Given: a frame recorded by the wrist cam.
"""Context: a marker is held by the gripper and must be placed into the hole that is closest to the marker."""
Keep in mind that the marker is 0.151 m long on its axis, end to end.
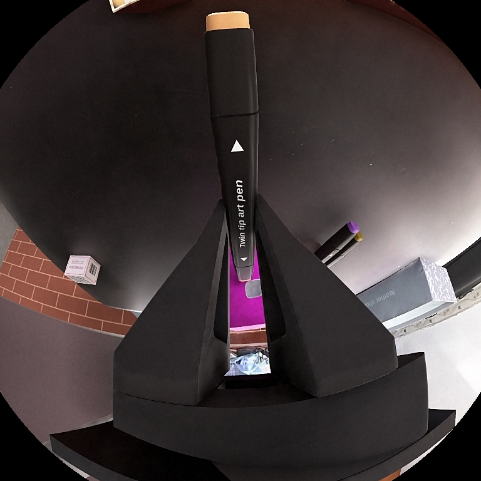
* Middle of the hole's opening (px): (254, 288)
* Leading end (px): (244, 275)
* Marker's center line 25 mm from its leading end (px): (243, 260)
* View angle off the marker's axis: 23 degrees
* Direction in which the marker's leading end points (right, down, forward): [0.04, 0.55, 0.83]
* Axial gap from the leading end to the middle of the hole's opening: 0.034 m
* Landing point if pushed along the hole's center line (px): (258, 287)
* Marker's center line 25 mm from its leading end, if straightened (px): (230, 262)
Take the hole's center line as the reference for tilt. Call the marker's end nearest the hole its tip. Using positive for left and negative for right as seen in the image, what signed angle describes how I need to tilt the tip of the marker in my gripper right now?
-21°
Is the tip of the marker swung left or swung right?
It's swung left.
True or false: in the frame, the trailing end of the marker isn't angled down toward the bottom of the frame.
True
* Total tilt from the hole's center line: 21 degrees
